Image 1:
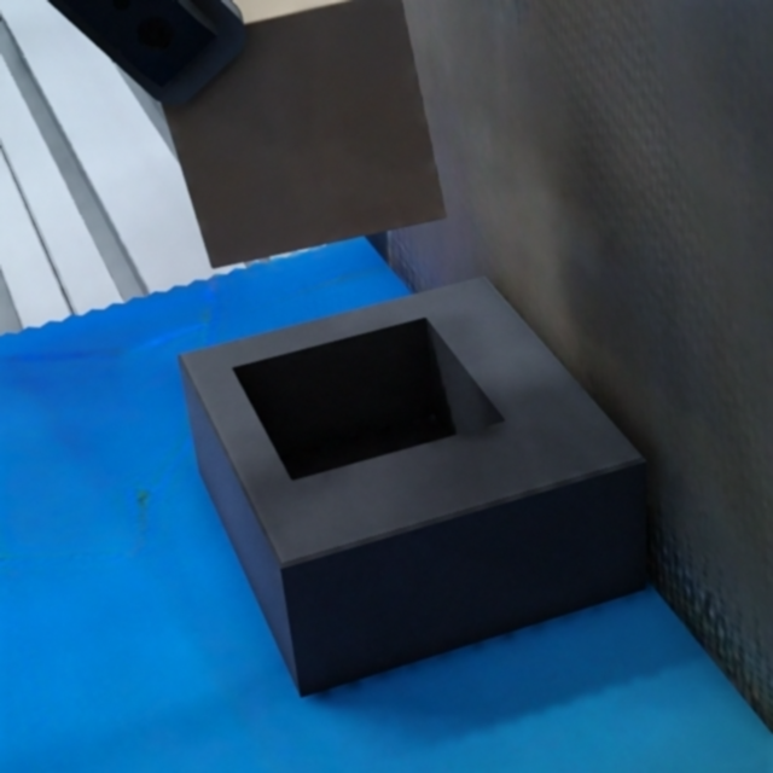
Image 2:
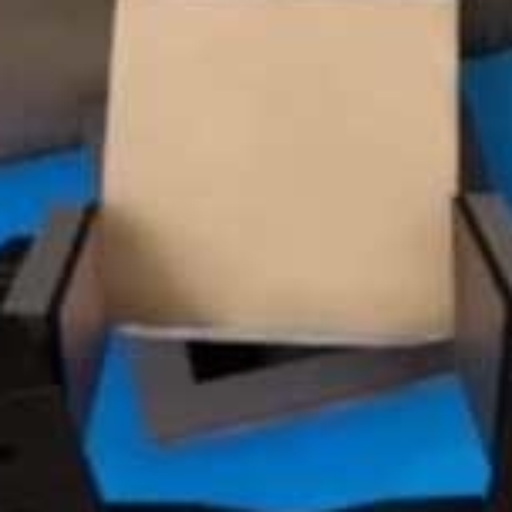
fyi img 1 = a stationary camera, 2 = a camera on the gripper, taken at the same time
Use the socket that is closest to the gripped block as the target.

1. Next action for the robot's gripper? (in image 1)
Tilt the gripped block's top 7° to the right, pivoting on its leading end. Turn it 15° anticlockwise, as seen from its top. Move the gripped block 3.6 mm to the right. Then guide it straight in.

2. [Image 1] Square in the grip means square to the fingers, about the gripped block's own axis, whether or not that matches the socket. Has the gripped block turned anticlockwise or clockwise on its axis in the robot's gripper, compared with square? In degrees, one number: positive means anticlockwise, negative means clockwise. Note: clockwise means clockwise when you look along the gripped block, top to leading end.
-3

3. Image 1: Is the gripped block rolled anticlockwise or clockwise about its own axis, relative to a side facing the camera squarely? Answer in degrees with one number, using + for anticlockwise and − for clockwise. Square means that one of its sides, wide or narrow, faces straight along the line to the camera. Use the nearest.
-4
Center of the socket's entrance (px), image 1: (363, 393)
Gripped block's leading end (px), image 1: (324, 191)
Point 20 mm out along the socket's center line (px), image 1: (355, 319)
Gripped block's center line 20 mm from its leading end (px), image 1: (302, 106)
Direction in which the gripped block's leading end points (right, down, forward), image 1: [0.20, 0.81, 0.54]
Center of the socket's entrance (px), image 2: (278, 251)
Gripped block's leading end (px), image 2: (279, 206)
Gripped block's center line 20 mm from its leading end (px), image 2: (280, 188)
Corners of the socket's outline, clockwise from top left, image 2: (146, 172), (358, 125), (415, 332), (192, 384)
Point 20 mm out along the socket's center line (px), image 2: (279, 230)
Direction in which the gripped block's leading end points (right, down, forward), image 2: [0.01, 0.25, 0.97]
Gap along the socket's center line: 52.2 mm
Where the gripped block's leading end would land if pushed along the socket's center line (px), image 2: (276, 267)
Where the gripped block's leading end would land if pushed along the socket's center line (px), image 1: (347, 394)
